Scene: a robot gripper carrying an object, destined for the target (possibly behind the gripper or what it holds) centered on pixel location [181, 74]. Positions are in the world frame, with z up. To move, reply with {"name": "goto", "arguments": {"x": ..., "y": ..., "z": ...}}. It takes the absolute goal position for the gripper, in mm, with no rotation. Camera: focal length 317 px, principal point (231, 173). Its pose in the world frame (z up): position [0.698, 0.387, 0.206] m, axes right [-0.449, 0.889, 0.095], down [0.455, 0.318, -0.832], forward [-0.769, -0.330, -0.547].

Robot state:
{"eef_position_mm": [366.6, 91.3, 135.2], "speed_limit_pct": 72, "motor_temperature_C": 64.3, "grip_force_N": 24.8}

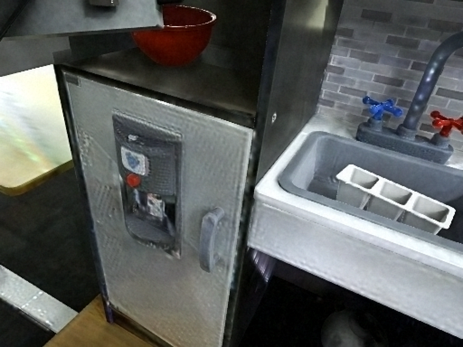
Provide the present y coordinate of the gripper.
91.3 mm

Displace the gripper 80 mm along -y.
{"name": "goto", "arguments": {"x": 366.6, "y": 11.3, "z": 135.2}}
